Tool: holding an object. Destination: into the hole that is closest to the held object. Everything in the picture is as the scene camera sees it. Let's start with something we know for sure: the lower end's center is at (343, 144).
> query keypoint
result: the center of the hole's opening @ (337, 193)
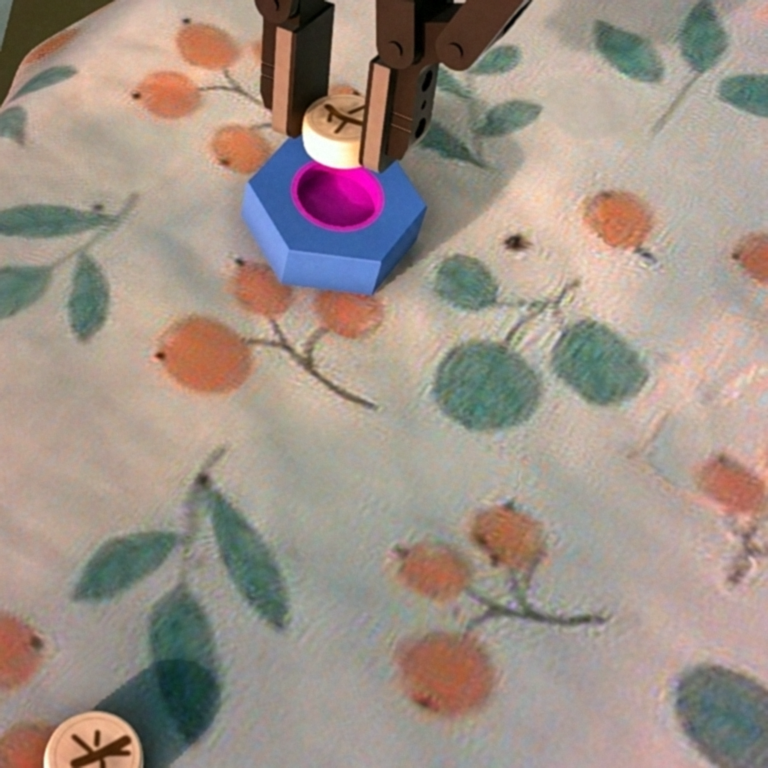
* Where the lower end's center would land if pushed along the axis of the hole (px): (330, 199)
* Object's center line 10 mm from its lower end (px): (345, 117)
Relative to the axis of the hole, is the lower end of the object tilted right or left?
Right
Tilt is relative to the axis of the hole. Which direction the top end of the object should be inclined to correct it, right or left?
It should be inclined to the right.
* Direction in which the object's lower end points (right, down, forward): [-0.05, 0.68, 0.73]
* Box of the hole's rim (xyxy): [296, 162, 378, 226]
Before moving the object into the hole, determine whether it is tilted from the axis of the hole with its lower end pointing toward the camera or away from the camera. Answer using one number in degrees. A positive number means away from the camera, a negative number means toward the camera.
-9
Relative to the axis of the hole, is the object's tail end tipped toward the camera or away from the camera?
Away
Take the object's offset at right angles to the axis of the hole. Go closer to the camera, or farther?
Farther.
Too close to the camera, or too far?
Too close.
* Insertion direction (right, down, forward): [-0.18, 0.54, 0.82]
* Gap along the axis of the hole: 27 mm
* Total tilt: 12°
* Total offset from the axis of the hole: 4 mm
